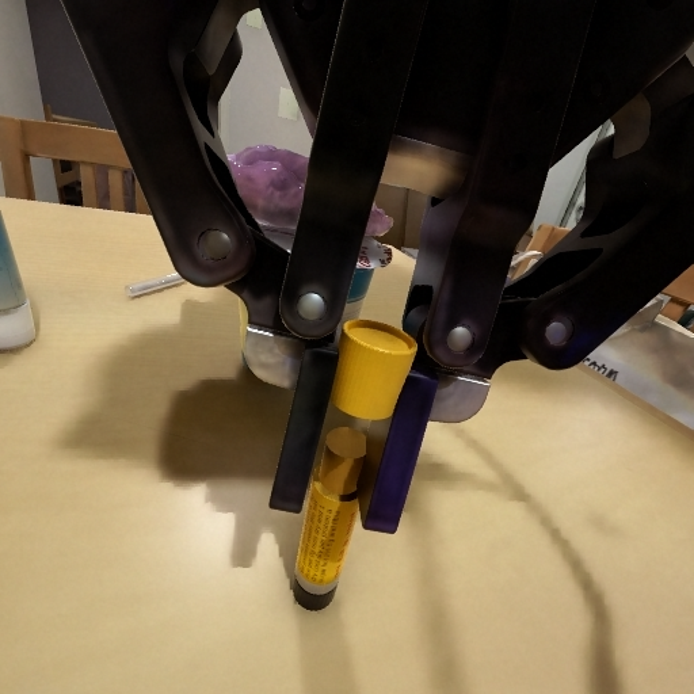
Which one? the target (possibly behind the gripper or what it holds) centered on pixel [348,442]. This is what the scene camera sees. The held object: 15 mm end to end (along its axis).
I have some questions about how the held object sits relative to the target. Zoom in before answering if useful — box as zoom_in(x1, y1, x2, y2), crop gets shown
zoom_in(180, 280, 480, 580)
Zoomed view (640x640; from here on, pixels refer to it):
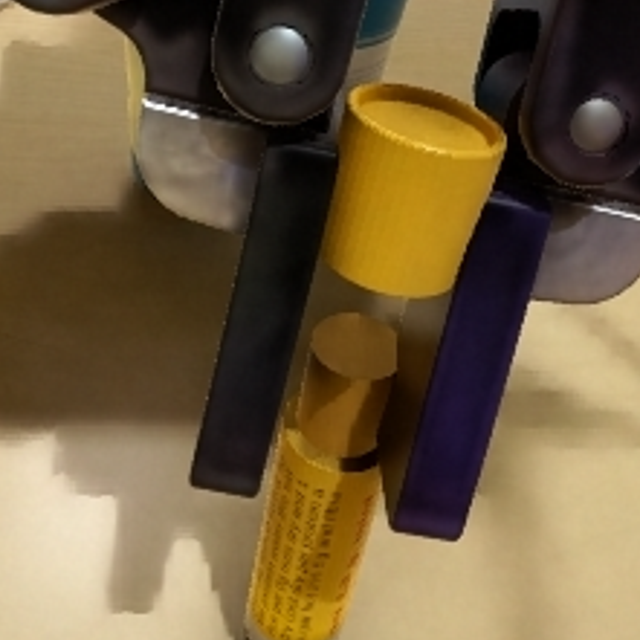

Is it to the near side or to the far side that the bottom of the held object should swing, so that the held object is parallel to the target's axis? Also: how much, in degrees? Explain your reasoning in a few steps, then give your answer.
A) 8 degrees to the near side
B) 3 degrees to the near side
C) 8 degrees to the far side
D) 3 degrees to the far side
Bottom at (385, 252)
10 mm back along its center line: (412, 165)
If it were straight, that would be at (406, 166)
The difference has a component of 2.8 px to the far side
At about 4.85 px/mm, that's 2.8 / 4.85 = 0.6 mm
Its upper end leans asin(0.6 / 10) = 3° that way, so its bottom points to the near side
So: D

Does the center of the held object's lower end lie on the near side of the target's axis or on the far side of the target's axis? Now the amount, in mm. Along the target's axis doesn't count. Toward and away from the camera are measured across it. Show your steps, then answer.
Bottom at (385, 252), target at (358, 345)
Gap along the axis ≈ 19.7 mm
Pushed straight on, it lands at (351, 396)
Its miss has a component of 51.3 px to the near side
Scale that way ≈ 6.05 px/mm
Offset = 51.3 / 6.05 = 8.5 mm
So: near side, 8.5 mm
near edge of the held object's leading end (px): (376, 294)
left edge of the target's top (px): (312, 333)
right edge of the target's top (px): (405, 357)
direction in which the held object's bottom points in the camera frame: [-0.24, 0.89, 0.40]
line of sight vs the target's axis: 49 degrees
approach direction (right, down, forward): [-0.18, 0.88, 0.44]
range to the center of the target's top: 9.6 cm
